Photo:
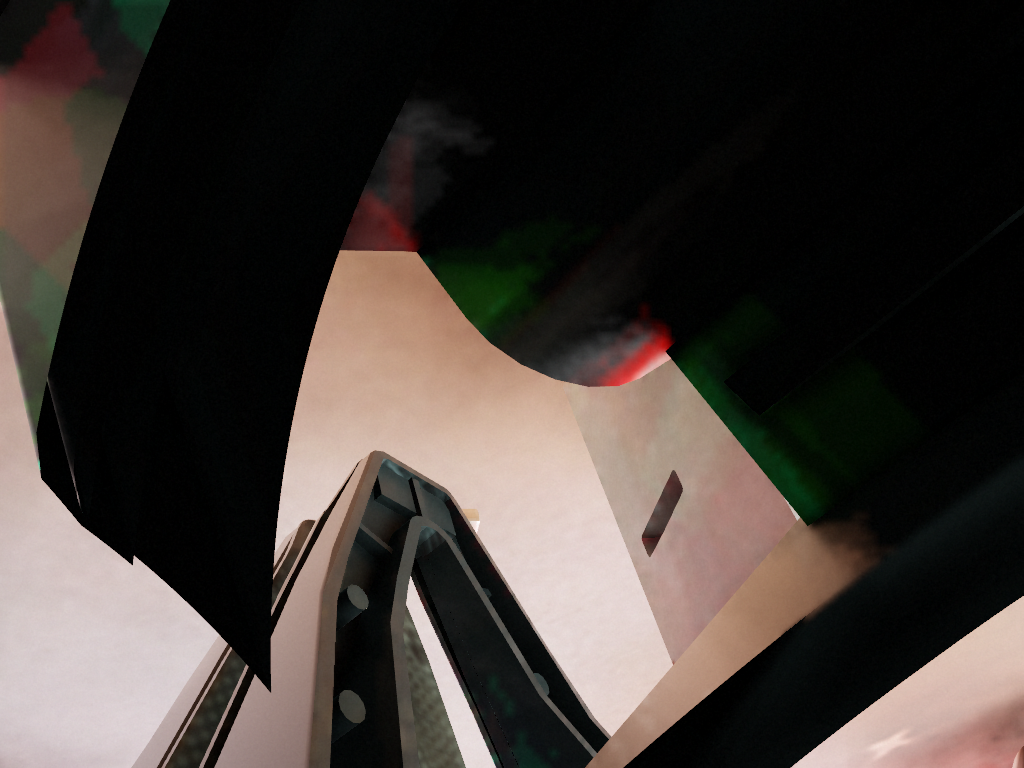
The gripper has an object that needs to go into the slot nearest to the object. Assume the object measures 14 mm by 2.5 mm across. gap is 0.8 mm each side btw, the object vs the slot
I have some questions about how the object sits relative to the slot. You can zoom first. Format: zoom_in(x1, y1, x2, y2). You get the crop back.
zoom_in(420, 370, 720, 670)
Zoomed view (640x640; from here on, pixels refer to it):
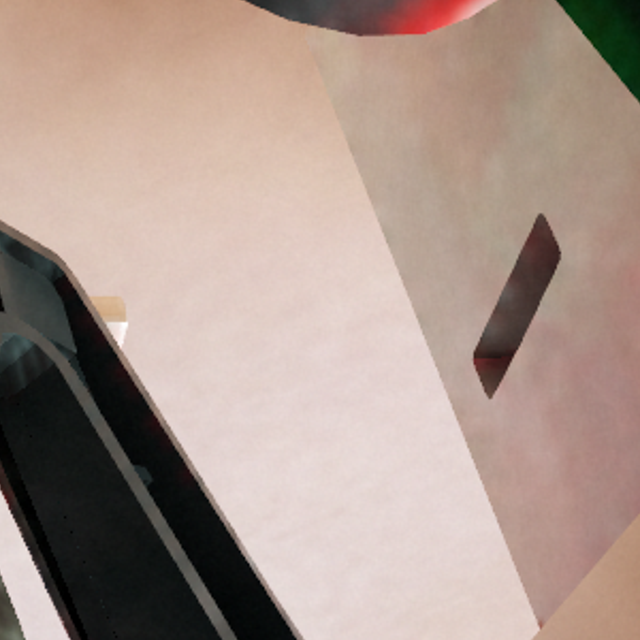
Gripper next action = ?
Swing the object's back end 3° down in the image, pivoting on its leading end. Twist it 2° clockwise, as seen from its back end. Move the object 0.7 mm farther from the camera. Then push it straight in.
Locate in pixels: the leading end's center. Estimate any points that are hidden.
(123,323)
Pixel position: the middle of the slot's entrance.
(515,309)
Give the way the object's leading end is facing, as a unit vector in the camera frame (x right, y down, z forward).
[0.96, 0.04, 0.27]
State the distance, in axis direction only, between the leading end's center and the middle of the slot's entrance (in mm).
27.5
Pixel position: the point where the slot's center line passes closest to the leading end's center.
(121,332)
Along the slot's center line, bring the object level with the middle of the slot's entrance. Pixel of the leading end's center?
(518,301)
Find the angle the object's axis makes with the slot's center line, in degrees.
3
